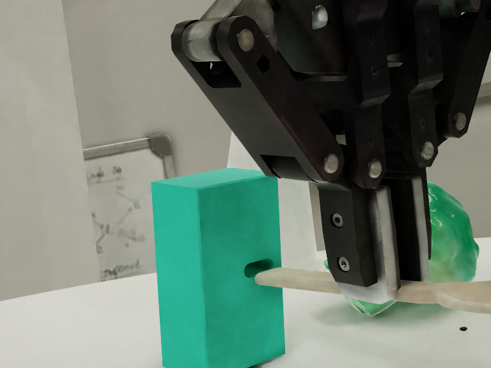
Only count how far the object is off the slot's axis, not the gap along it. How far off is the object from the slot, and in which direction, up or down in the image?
2 mm down

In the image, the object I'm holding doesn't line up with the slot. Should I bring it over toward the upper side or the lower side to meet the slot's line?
upper

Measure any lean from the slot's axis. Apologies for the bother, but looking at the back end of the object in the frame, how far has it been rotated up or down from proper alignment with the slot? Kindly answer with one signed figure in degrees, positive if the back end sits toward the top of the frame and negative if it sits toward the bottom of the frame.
+5°

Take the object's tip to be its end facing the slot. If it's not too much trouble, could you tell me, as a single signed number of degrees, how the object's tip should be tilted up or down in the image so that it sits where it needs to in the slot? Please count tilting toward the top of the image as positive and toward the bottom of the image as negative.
+5°

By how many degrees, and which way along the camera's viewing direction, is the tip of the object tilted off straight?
4° away from the camera

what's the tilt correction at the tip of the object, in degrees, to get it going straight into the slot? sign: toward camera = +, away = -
+4°

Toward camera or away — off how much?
3 mm away from the camera.
